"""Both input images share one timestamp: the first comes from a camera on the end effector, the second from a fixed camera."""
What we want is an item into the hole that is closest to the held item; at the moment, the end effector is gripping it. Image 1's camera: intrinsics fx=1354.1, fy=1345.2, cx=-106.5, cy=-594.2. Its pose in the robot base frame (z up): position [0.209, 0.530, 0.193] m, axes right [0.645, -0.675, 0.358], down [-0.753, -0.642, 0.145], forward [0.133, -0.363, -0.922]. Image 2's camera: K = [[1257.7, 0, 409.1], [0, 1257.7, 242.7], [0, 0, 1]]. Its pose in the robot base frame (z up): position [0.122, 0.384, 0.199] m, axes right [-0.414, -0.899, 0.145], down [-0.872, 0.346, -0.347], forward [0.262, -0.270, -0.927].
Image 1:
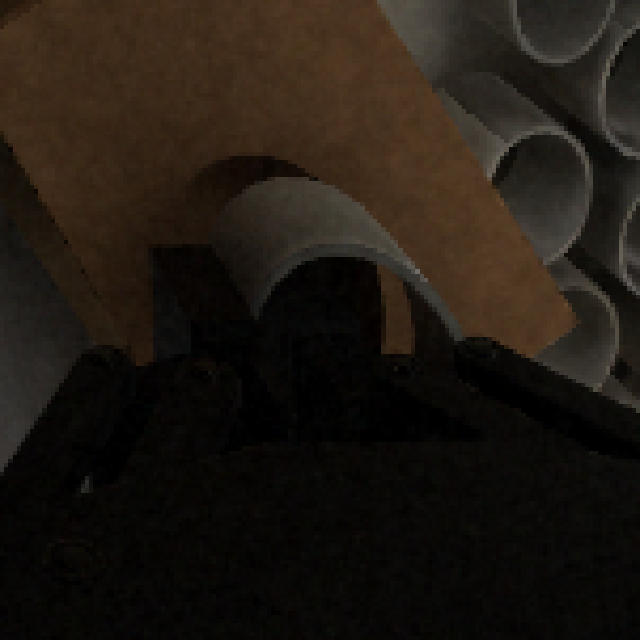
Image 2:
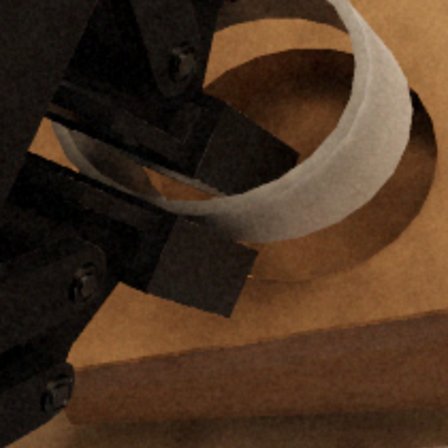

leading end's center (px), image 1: (311, 313)
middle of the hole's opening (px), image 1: (273, 289)
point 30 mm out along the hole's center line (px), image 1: (352, 420)
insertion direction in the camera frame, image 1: [-0.02, 0.15, 0.99]
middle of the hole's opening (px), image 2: (294, 163)
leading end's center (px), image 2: (265, 123)
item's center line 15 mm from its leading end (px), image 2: (214, 87)
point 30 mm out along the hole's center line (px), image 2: (185, 95)
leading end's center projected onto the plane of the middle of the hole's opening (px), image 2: (293, 141)
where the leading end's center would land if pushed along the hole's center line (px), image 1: (289, 279)
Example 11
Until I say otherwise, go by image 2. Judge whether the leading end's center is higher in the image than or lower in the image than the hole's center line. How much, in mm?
higher, 3 mm
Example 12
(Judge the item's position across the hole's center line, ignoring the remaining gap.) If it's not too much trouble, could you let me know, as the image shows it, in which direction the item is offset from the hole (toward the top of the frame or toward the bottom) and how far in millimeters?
Toward the top of the frame, 3 mm
